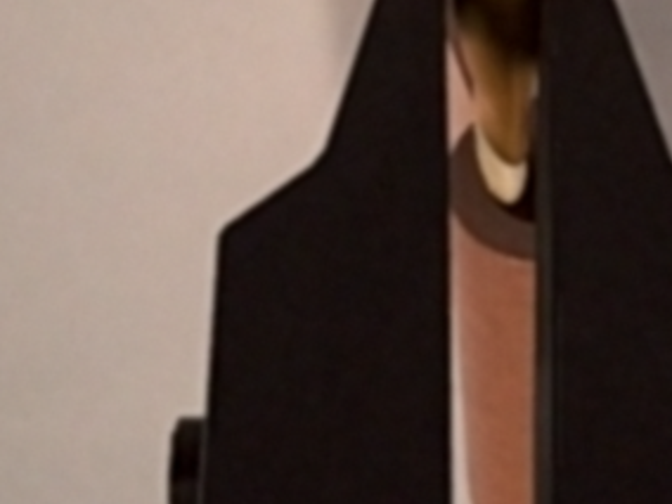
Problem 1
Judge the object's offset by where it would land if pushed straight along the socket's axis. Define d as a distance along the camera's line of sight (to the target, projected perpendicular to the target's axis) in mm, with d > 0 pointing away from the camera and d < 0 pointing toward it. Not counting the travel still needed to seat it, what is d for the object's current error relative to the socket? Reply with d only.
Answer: -4.1

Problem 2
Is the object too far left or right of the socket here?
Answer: left

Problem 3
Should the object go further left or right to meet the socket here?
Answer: right
